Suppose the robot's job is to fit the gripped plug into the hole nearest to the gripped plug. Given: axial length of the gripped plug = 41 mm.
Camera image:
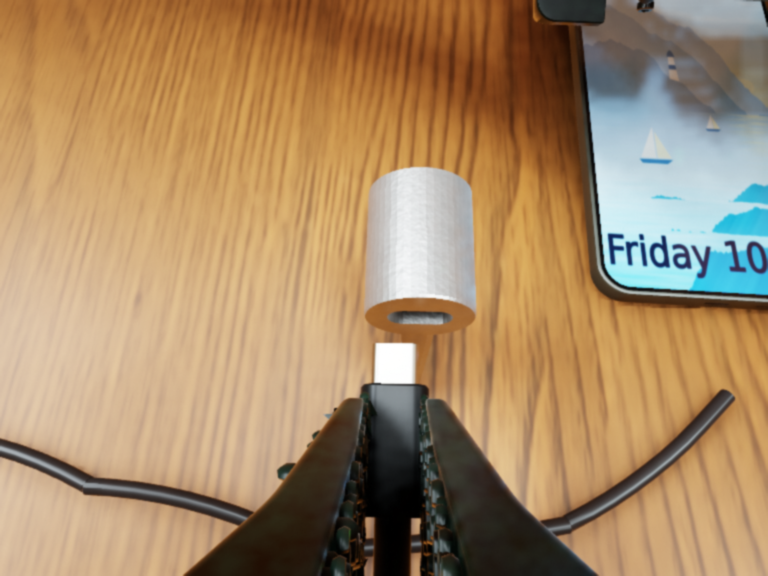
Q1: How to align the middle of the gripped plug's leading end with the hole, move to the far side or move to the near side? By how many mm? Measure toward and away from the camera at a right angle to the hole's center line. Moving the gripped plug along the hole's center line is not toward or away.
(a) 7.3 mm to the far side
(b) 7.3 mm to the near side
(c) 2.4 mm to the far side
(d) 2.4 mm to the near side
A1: a

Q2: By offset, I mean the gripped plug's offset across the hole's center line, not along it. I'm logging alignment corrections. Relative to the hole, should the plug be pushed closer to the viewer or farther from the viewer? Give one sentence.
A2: It should be pushed farther from the viewer.

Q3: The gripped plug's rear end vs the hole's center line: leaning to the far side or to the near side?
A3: Far side

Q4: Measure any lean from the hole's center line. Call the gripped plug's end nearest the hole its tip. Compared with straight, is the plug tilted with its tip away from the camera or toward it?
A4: It's tilted with its tip toward the camera.

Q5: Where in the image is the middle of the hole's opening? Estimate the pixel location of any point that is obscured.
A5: (419, 317)

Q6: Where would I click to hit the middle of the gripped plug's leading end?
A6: (395, 344)

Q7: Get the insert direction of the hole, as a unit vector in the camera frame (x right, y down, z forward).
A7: [0.02, -0.92, 0.39]

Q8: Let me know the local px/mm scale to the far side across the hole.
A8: 1.8

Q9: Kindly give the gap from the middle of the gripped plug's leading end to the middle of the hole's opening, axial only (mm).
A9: 7.8 mm

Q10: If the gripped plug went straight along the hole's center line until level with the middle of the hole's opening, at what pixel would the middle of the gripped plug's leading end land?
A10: (396, 304)

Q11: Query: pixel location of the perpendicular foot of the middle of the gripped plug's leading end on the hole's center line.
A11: (419, 356)

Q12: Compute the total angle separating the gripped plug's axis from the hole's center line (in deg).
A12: 4 degrees
